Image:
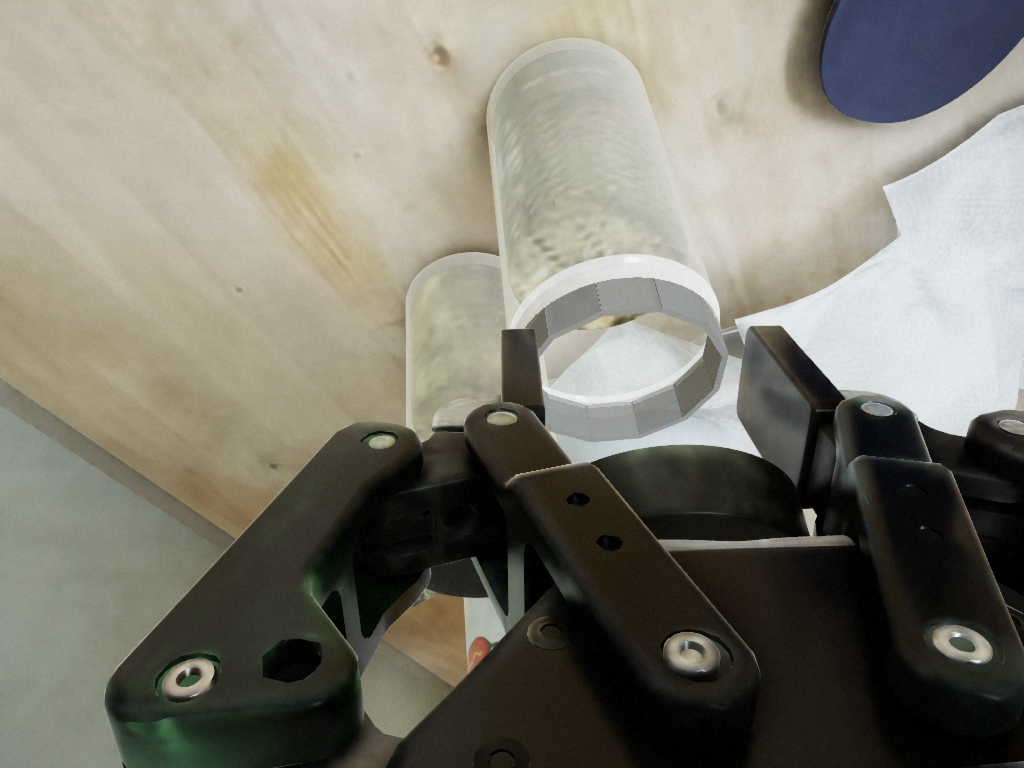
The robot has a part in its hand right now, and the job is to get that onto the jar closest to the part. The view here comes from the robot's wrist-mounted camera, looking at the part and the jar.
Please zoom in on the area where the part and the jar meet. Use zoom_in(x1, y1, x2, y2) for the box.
zoom_in(420, 240, 860, 680)
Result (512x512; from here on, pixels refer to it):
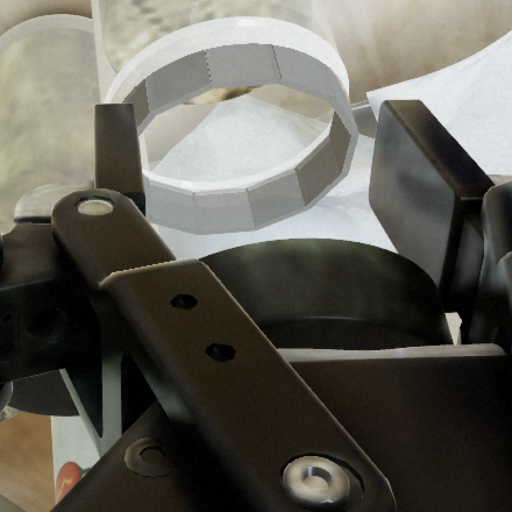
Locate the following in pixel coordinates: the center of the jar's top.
(235, 165)
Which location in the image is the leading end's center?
(279, 327)
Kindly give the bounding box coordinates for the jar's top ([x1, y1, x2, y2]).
[116, 79, 356, 235]
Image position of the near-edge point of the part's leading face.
(259, 240)
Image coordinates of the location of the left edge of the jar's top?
(118, 192)
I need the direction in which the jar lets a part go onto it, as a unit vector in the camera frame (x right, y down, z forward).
[-0.09, -0.77, 0.64]
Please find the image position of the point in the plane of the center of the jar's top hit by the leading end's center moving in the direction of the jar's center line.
(241, 170)
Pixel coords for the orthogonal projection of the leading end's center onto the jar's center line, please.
(272, 323)
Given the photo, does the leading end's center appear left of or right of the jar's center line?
Right
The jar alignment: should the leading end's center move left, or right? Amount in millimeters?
Left, 0.8 mm
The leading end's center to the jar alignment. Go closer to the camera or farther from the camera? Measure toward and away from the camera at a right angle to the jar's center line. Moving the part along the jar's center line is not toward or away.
Closer
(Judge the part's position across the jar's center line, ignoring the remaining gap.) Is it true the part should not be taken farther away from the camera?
Yes
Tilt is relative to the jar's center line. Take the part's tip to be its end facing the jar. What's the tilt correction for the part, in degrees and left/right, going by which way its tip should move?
3.6° left
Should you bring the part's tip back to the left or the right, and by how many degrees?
The left, 3.6°
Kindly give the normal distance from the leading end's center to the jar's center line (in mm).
2.0 mm
